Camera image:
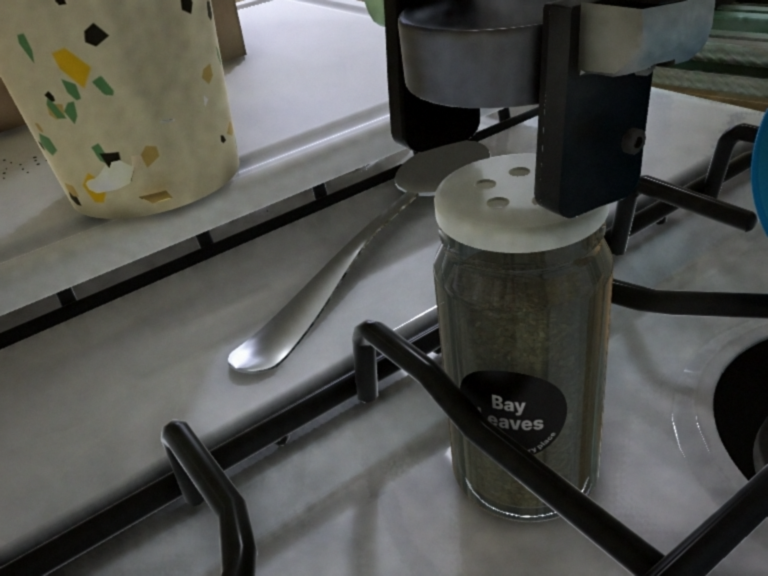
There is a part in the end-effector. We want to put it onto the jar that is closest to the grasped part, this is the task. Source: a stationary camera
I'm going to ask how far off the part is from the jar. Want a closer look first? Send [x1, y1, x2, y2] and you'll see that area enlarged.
[330, 0, 760, 430]
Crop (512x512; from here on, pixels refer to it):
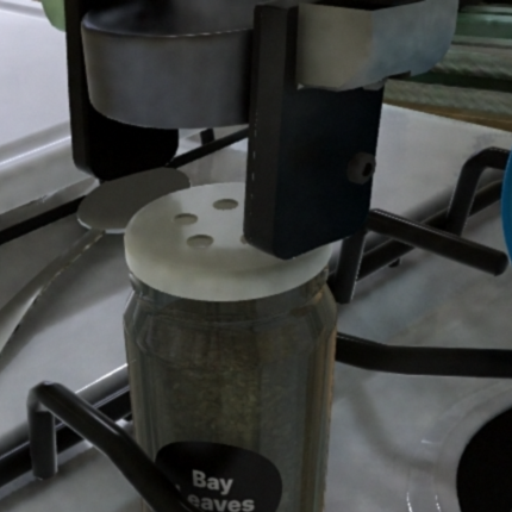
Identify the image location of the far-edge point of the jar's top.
(224, 180)
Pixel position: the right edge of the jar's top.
(333, 217)
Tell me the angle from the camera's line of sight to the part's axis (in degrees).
73°
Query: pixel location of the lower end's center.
(215, 85)
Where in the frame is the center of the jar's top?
(226, 222)
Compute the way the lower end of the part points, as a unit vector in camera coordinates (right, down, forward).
[0.14, 0.83, 0.54]
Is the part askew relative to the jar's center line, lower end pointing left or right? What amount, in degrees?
right, 1°
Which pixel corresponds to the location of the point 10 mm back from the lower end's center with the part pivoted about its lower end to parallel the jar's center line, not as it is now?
(214, 25)
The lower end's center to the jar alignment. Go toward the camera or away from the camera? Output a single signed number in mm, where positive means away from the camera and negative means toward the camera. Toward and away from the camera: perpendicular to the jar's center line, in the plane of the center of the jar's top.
1.9
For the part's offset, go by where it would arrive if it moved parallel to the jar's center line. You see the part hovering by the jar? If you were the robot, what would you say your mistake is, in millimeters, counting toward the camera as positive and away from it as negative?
+1.9 mm
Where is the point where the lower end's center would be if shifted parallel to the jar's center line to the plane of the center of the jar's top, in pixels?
(219, 227)
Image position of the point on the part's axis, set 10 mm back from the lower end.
(213, 25)
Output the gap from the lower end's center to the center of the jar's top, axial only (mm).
27.2 mm
